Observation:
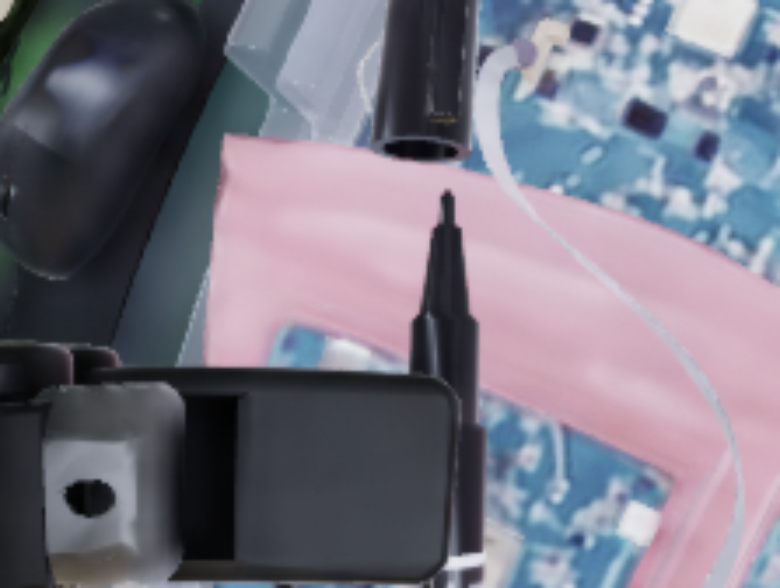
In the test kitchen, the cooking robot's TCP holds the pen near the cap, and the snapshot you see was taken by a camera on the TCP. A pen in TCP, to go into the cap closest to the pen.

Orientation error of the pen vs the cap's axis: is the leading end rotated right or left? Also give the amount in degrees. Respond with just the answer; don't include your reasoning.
3 degrees left

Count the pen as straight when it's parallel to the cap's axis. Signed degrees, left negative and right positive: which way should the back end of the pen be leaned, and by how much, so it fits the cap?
-3°

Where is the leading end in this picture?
(447, 190)

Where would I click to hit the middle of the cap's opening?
(420, 150)

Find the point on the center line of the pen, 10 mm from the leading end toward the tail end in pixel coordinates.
(445, 277)

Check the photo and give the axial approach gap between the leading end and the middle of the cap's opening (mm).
4.5

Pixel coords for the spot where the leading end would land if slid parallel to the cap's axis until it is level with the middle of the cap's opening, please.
(450, 152)

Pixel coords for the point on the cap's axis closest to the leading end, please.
(417, 188)
